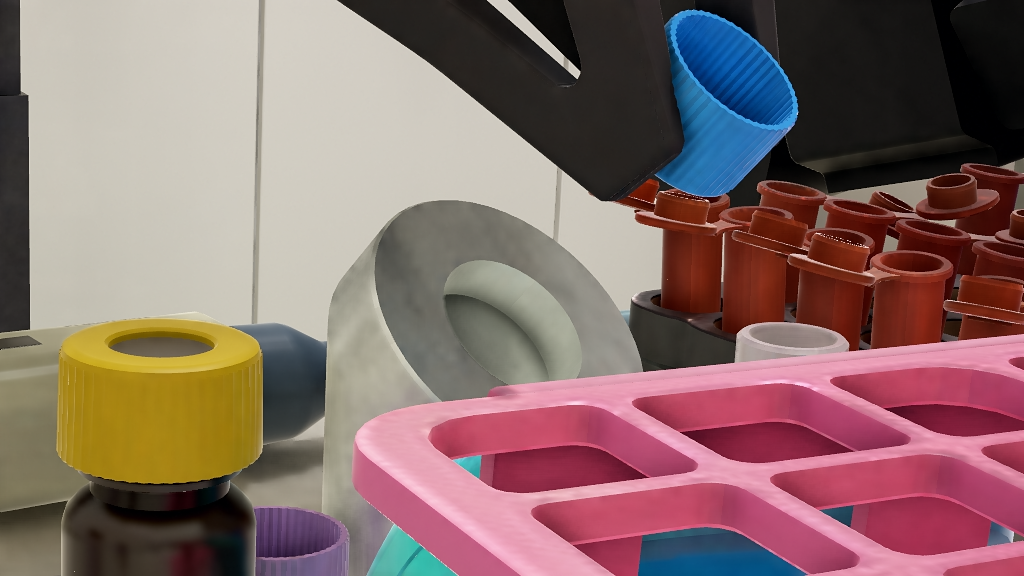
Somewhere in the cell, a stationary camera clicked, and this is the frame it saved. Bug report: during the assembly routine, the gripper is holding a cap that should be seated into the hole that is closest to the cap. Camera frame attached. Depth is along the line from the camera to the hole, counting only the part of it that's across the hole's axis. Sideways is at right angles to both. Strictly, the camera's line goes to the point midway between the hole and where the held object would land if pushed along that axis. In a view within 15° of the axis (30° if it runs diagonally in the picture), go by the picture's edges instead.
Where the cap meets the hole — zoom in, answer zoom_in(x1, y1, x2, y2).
zoom_in(190, 30, 700, 540)
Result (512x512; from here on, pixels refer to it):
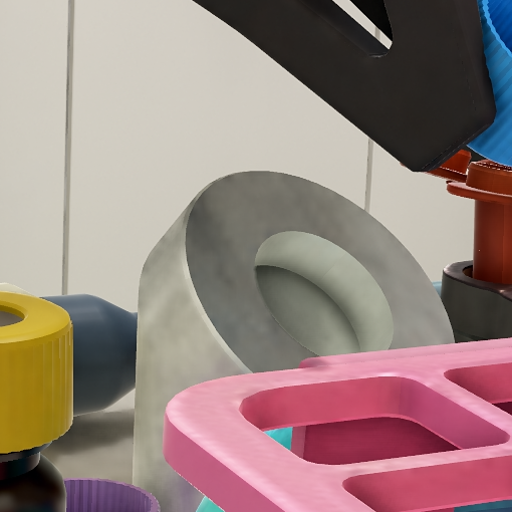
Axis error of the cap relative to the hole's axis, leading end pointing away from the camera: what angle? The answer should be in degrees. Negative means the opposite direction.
-1
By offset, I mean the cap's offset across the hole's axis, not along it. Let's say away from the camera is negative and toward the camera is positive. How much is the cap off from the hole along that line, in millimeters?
-0.9 mm
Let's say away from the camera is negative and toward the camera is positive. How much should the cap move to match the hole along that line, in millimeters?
+0.9 mm
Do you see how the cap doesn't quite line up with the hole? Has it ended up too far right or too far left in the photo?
It's ended up too far left.
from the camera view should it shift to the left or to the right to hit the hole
to the right
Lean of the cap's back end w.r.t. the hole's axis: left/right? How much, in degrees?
0°
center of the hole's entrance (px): [325, 297]
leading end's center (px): [482, 109]
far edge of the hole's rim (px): [357, 260]
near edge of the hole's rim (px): [289, 335]
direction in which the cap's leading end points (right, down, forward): [-0.54, 0.60, 0.59]
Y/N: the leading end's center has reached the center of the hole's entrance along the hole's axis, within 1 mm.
no
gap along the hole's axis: 40.6 mm
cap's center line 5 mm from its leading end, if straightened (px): [504, 85]
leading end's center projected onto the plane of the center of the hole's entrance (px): [319, 287]
